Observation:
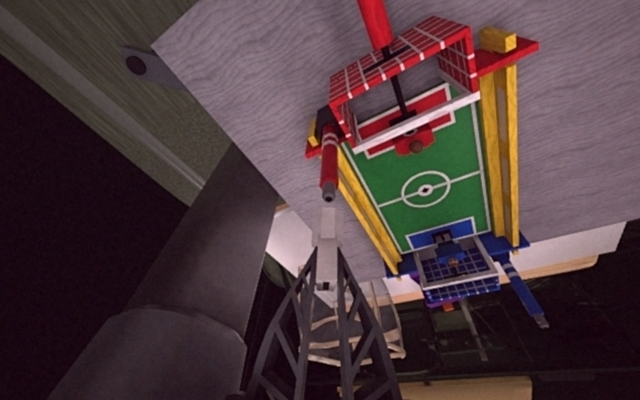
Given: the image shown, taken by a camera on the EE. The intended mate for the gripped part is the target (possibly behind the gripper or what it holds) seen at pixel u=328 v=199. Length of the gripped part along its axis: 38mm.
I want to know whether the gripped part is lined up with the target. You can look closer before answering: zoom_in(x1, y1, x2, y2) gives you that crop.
zoom_in(280, 160, 390, 270)
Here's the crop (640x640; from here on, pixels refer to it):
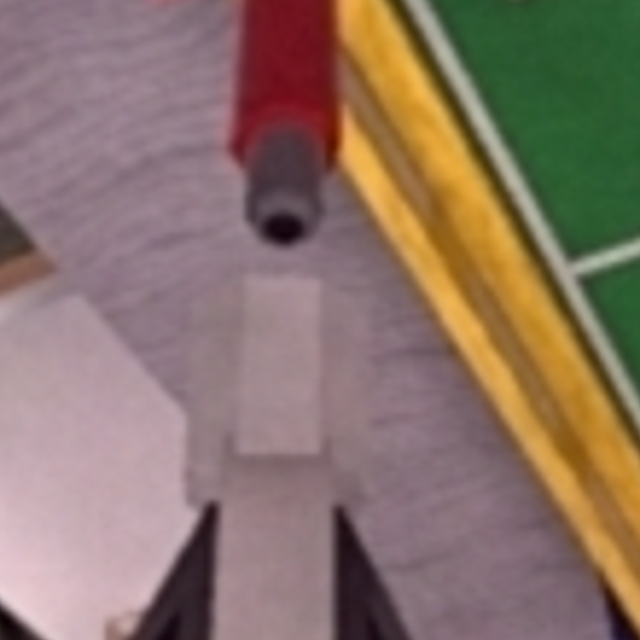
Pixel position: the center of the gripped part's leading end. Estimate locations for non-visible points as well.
[280, 318]
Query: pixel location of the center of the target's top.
[284, 227]
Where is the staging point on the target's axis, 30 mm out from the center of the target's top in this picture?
[279, 452]
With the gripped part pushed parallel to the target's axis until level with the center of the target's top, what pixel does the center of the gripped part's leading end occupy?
[283, 202]
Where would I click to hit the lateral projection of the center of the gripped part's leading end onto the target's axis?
[282, 343]
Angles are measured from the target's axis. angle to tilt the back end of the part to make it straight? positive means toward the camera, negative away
+14°
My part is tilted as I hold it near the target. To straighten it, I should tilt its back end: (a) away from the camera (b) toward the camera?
b
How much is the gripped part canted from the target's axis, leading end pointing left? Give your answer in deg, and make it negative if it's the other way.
0
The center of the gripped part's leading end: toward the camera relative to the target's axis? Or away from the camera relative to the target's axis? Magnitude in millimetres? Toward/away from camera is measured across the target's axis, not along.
Toward, 3.5 mm
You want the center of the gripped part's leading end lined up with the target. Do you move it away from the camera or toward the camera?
Away
